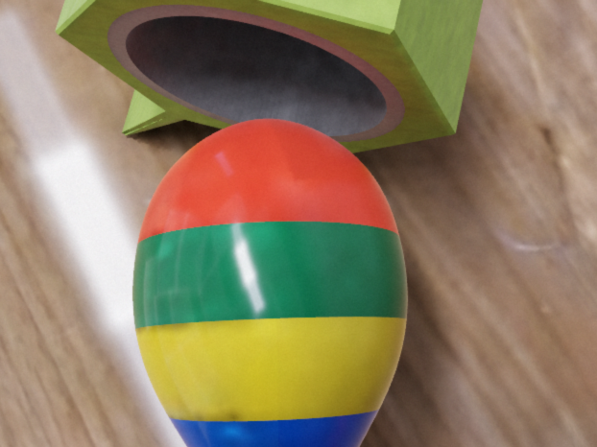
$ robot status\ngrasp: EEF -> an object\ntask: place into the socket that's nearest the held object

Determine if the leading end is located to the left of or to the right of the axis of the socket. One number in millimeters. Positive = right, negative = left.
4
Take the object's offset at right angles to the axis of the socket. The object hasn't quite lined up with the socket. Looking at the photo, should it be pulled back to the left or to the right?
It should be pulled back to the left.
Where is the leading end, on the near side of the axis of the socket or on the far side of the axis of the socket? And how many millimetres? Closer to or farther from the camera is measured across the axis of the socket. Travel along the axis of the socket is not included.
Far side, 3 mm
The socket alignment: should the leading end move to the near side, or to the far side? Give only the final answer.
Near side
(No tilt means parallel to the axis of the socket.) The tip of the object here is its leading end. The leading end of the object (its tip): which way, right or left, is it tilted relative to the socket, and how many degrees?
Left, 15°
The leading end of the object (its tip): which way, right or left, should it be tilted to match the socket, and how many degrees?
Right, 15°
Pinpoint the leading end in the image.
(265, 122)
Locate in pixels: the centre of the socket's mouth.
(256, 85)
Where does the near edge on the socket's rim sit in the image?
(268, 28)
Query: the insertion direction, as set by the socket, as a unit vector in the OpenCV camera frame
[0.23, -0.96, 0.18]
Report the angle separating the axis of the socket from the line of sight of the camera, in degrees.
69°
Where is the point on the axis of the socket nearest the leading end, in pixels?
(248, 114)
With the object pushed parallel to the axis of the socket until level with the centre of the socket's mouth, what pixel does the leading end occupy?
(273, 94)
